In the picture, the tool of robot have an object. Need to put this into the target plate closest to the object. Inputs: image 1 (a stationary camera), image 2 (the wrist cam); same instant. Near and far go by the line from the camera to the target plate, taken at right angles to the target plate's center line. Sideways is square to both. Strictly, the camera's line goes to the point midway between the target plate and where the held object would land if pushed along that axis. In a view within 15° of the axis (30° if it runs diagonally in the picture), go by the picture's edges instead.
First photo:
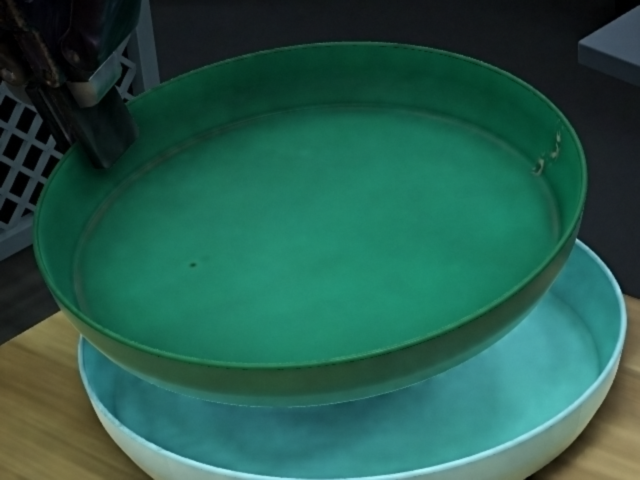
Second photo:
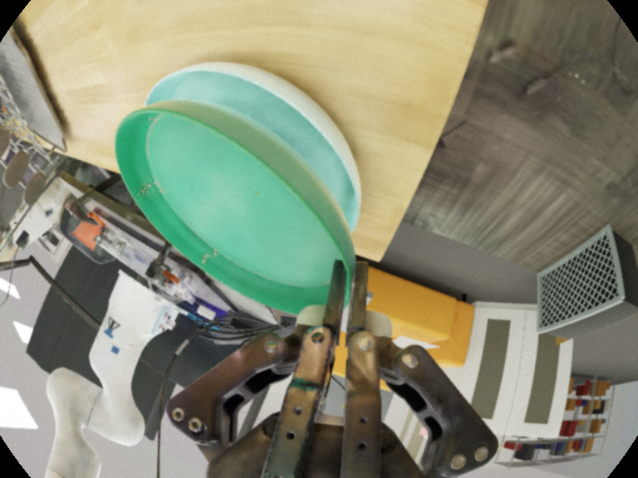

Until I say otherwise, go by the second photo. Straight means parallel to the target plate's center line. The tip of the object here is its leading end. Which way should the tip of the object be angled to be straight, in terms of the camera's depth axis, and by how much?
Toward the camera, 4°

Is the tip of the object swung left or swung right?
It's swung right.

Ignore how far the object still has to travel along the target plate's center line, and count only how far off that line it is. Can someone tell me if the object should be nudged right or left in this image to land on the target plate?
It should be nudged left.

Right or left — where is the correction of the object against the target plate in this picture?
Left

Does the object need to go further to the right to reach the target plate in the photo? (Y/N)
N
